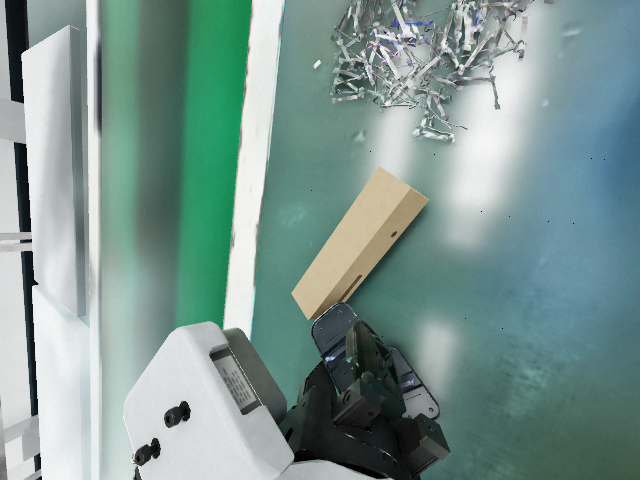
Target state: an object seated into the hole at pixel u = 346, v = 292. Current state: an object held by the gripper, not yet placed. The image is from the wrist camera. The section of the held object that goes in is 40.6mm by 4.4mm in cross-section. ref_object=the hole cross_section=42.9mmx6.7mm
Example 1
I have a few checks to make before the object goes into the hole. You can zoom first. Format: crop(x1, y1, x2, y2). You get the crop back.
crop(280, 240, 390, 350)
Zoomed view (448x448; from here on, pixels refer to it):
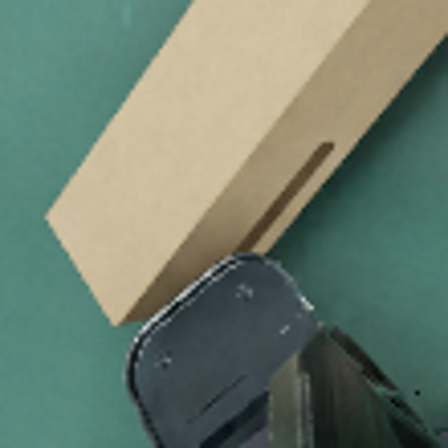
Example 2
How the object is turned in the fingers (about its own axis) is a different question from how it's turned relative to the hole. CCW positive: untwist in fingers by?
+15°
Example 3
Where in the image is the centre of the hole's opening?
(271, 214)
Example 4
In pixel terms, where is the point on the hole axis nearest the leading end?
(277, 221)
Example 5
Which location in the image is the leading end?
(185, 295)
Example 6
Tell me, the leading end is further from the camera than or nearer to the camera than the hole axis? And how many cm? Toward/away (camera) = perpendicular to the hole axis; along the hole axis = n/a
Can't tell exactly from this view: probably between 0.20 cm nearer and 0.80 cm further. I'd look again from closer, or from another side.
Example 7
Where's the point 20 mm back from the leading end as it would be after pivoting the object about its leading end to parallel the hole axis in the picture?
(240, 376)
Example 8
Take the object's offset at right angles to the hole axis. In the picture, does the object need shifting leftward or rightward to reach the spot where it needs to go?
It needs shifting rightward.
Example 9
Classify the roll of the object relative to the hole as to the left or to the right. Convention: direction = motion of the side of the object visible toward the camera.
right
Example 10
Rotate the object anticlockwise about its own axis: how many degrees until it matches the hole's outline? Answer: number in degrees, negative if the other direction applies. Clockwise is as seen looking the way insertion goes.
24
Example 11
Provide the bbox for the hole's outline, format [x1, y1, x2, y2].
[211, 142, 332, 283]
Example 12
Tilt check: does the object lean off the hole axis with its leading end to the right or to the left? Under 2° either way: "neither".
right
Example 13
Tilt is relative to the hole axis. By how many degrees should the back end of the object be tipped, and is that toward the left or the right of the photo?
3°, toward the right.
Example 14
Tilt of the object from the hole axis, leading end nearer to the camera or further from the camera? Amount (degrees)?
10° further
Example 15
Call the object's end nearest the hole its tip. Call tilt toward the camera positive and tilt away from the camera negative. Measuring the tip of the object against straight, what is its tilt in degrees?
-10°
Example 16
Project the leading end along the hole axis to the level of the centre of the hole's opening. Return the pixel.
(180, 288)
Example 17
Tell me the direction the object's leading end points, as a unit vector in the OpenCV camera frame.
[-0.44, -0.56, 0.70]
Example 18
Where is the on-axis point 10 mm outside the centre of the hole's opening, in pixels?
(300, 251)
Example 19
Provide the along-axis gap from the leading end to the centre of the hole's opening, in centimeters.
0.18
